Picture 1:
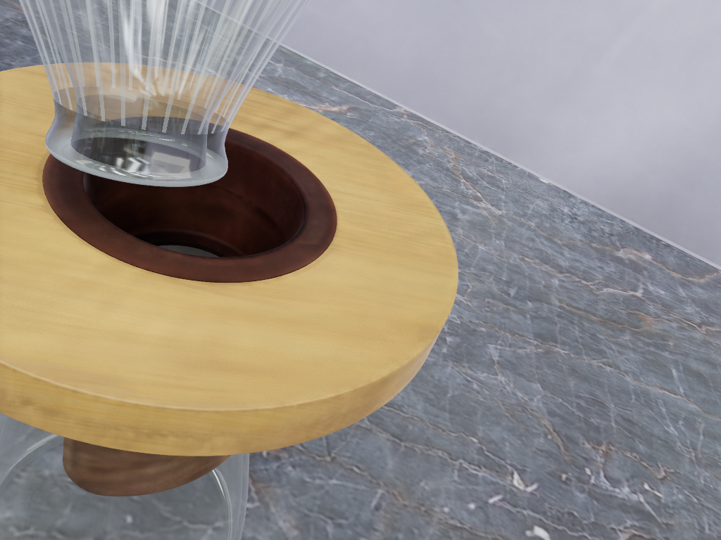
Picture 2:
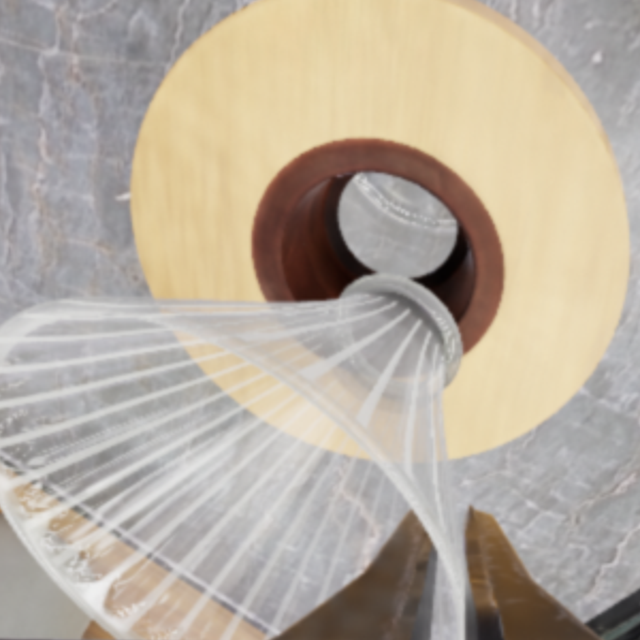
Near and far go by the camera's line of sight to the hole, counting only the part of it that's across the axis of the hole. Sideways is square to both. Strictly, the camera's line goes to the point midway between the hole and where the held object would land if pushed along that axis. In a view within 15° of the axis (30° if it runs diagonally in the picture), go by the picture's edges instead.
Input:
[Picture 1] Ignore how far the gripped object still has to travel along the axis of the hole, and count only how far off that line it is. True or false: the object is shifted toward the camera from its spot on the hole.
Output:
True

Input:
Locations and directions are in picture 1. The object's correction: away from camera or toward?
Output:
Away from the camera.

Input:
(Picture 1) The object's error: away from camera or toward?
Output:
Toward the camera.

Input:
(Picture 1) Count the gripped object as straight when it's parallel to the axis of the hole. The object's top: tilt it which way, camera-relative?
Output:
Toward the camera.

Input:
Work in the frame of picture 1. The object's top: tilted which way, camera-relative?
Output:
Away from the camera.

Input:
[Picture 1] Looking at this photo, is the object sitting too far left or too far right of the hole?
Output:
It's sitting too far left.
